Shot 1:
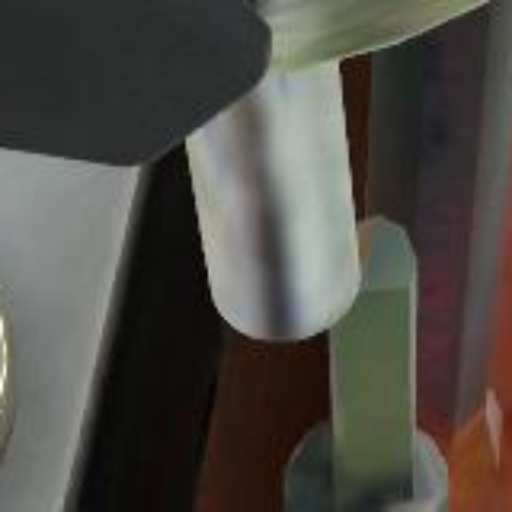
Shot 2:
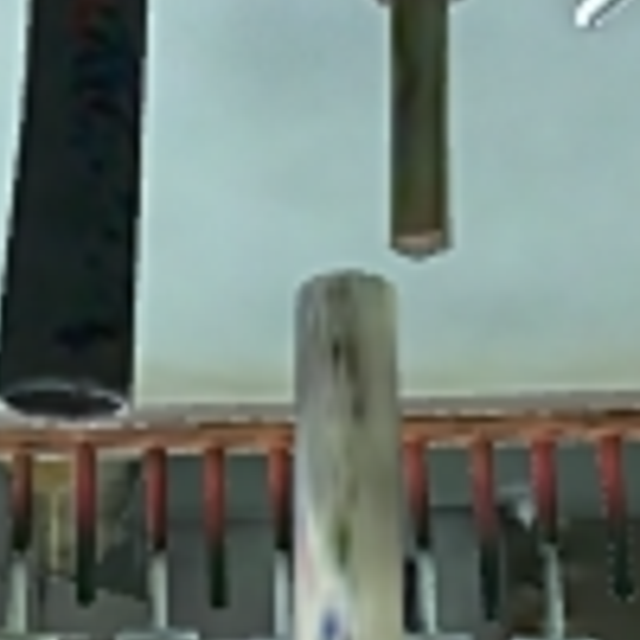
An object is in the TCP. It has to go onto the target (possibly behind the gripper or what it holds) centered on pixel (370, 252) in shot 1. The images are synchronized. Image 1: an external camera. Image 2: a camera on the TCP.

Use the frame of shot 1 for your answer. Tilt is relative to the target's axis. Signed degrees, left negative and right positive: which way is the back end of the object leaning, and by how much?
-5°

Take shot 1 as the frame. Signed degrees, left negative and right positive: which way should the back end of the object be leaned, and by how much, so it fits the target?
+5°

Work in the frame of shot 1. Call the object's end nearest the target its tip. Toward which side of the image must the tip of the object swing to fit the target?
Left

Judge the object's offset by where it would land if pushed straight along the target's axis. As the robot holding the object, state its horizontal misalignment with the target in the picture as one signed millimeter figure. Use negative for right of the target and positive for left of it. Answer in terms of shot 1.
+7.1 mm

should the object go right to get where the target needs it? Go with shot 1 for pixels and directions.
yes

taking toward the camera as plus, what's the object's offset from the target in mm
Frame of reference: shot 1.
+8.6 mm

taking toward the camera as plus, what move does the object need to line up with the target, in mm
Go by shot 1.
-8.6 mm

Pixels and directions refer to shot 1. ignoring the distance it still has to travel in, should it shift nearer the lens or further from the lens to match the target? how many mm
further from the lens, 8.6 mm
